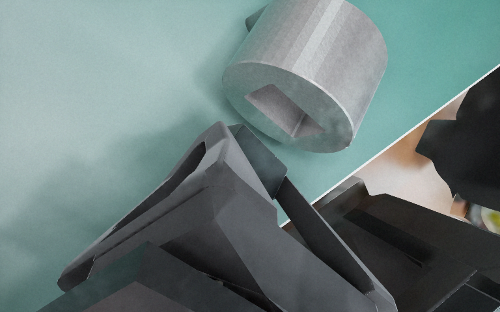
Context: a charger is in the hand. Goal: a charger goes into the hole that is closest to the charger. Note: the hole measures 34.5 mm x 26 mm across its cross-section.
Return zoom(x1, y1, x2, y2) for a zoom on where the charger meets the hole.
zoom(170, 30, 370, 230)
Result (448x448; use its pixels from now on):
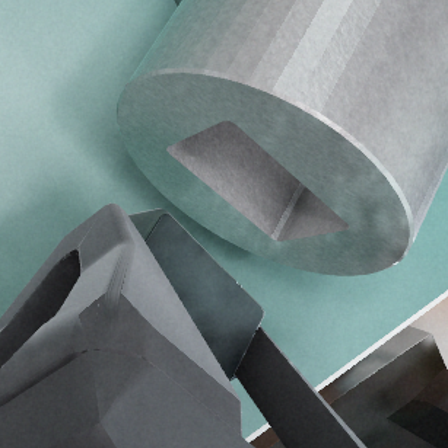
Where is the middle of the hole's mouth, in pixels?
[255, 187]
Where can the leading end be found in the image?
[181, 263]
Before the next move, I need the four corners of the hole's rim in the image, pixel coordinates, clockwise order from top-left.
[163, 148], [228, 118], [353, 229], [276, 242]
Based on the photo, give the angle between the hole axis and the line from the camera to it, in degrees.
63°
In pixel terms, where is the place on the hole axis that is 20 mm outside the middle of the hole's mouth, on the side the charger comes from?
[211, 267]
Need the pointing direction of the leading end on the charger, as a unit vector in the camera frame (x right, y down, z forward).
[0.46, -0.79, 0.41]
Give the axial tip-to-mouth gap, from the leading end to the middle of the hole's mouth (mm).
19.8 mm
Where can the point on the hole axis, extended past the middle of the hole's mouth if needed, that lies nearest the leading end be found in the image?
[211, 266]
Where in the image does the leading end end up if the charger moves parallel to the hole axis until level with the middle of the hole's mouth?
[224, 188]
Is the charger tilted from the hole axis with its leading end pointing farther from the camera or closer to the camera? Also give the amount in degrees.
farther, 6°
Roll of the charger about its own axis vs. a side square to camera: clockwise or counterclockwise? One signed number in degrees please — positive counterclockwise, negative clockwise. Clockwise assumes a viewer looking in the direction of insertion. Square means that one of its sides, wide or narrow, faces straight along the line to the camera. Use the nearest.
-30
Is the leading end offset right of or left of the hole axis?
left
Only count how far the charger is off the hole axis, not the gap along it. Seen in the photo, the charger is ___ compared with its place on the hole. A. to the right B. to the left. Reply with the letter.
B
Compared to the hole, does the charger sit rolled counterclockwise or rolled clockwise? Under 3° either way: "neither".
clockwise
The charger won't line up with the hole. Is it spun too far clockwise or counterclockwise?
It's spun 8° too far clockwise.
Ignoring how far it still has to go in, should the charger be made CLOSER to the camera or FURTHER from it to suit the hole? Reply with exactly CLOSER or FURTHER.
CLOSER
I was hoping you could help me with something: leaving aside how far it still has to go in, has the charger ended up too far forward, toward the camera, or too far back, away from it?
back
